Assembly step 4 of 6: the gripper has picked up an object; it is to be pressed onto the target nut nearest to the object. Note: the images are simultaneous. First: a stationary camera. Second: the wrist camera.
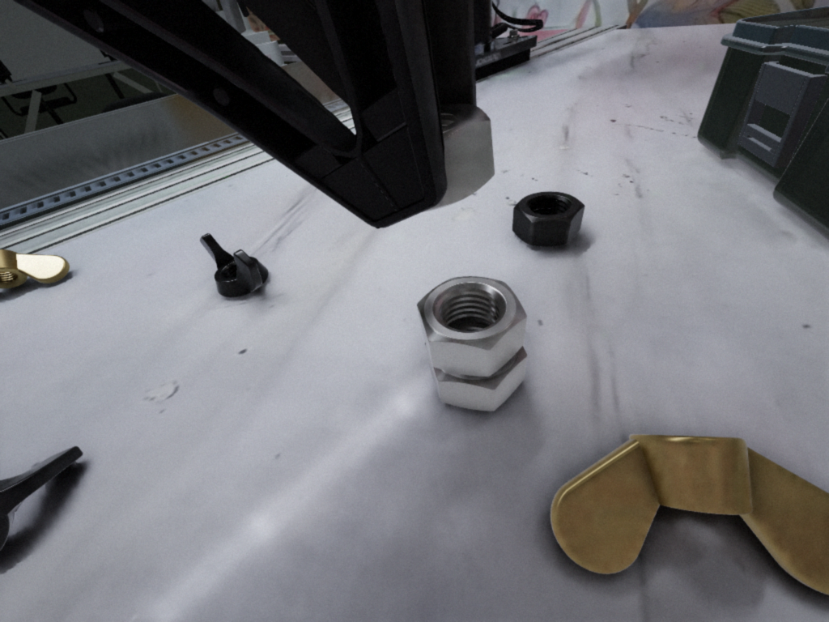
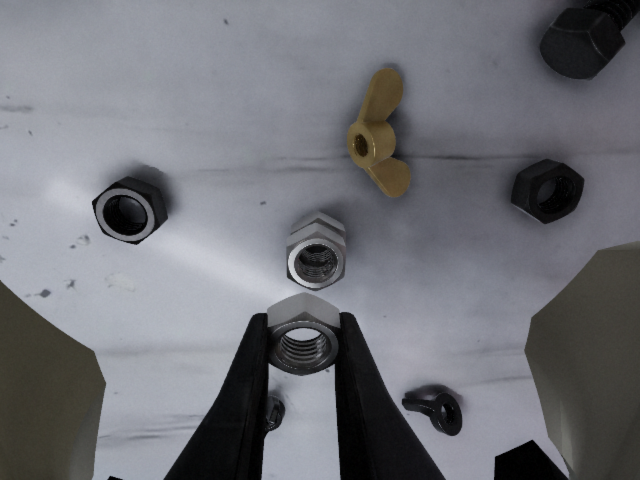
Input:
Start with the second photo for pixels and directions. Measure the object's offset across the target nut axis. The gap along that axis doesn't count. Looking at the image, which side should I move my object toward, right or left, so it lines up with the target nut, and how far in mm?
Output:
Right, 6 mm

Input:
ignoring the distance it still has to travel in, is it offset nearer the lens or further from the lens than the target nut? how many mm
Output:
further from the lens, 8 mm

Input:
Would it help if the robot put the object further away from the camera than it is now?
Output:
No

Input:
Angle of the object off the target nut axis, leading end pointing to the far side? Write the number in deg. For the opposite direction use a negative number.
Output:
-6

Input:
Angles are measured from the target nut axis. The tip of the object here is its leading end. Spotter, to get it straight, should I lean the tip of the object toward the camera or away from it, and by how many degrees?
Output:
Away from the camera, 6°
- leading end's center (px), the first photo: (429, 187)
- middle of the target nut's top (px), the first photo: (469, 304)
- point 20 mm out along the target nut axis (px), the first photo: (466, 230)
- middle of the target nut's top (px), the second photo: (315, 263)
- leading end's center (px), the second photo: (302, 322)
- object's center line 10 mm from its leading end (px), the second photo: (303, 343)
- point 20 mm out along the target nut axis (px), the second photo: (318, 289)
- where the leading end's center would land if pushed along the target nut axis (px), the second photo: (301, 282)
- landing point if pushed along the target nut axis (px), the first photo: (441, 286)

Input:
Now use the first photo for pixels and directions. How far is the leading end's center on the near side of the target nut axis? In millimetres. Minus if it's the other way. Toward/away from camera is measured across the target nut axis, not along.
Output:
-8

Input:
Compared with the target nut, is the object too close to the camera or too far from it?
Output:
Too far
